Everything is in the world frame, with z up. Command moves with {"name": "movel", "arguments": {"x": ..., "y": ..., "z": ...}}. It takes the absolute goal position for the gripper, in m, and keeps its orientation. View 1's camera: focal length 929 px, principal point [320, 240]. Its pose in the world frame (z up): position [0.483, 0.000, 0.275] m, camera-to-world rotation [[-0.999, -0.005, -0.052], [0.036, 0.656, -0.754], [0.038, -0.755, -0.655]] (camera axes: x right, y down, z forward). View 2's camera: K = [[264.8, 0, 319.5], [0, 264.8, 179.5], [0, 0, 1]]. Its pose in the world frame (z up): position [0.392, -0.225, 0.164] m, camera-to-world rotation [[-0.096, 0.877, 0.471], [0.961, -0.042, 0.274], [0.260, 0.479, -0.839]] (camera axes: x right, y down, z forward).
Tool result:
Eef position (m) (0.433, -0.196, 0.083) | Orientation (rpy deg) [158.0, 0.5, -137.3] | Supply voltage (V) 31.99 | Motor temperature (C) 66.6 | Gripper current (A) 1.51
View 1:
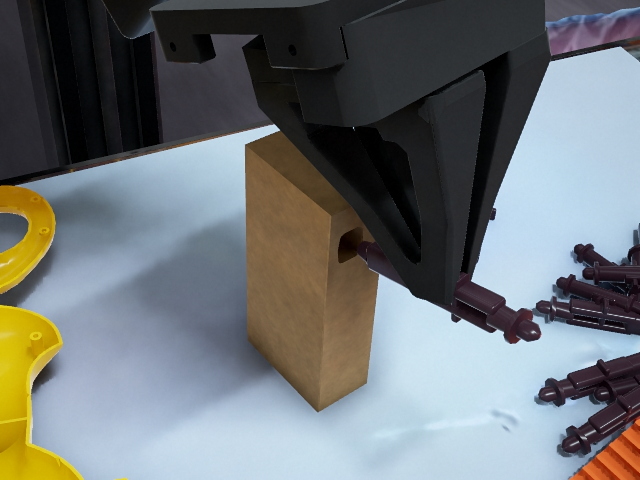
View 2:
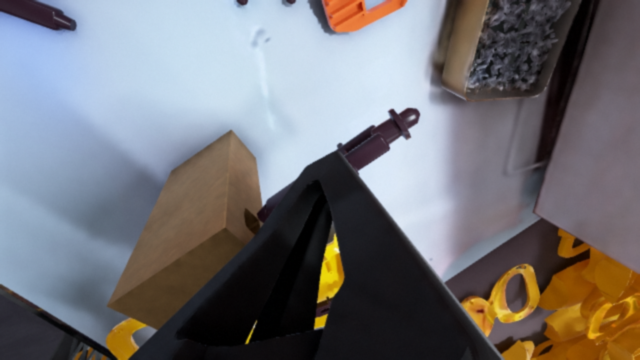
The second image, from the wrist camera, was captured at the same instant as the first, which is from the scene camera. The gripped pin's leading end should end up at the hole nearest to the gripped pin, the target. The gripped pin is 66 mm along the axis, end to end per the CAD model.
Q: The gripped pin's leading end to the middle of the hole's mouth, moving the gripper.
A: {"name": "movel", "arguments": {"x": 0.437, "y": -0.199, "z": 0.081}}
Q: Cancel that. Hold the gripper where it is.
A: {"name": "movel", "arguments": {"x": 0.433, "y": -0.196, "z": 0.083}}
